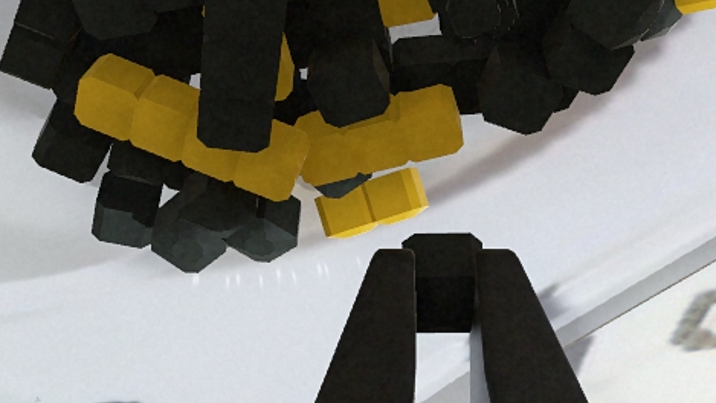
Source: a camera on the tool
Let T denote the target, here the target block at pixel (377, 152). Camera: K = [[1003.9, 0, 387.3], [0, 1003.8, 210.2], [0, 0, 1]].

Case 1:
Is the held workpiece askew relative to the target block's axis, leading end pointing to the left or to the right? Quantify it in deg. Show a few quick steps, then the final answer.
Leading end at (441, 261)
10 mm back along its center line: (444, 332)
If it were straight, that would be at (447, 331)
The difference has a component of 2.8 px to the left
At about 10.03 px/mm, that's 2.8 / 10.03 = 0.3 mm
Its rear end leans asin(0.3 / 10) = 2° that way, so its leading end points to the right
=> right, 2 deg
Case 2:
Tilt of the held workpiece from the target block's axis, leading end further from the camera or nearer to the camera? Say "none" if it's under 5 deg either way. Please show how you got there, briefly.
Leading end at (441, 261)
10 mm back along its center line: (444, 332)
If it were straight, that would be at (447, 331)
The difference has a component of 0.3 px further from the camera
At about 6.68 px/mm, that's 0.3 / 6.68 = 0.0 mm
Its rear end leans asin(0.0 / 10) = 0° that way
=> none
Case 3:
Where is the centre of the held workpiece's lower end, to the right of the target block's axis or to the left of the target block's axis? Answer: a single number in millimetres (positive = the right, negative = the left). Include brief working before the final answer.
Leading end at (441, 261), target block at (377, 152)
Gap along the axis ≈ 22.1 mm
Pushed straight on, it lands at (429, 136)
Its miss has a component of 53.0 px to the right
Scale that way ≈ 8.04 px/mm
Offset = 53.0 / 8.04 = 6.6 mm
=> 6.6
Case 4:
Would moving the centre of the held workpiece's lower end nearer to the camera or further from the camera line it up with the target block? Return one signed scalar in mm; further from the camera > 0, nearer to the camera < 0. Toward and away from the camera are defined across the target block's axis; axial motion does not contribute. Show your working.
Leading end at (441, 261), target block at (377, 152)
Gap along the axis ≈ 22.1 mm
Pushed straight on, it lands at (429, 136)
Its miss has a component of 13.4 px nearer to the camera
Scale that way ≈ 6.36 px/mm
Offset = 13.4 / 6.36 = 2.1 mm
=> 2.1
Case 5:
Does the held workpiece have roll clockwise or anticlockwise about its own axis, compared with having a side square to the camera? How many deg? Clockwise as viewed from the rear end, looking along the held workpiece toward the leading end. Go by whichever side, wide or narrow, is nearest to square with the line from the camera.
clockwise, 3 deg
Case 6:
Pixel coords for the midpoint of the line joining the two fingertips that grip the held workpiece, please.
(433, 270)
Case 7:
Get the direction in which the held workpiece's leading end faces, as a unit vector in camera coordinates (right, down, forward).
[0.00, -0.67, 0.74]
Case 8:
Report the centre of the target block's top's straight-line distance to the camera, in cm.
12.6 cm
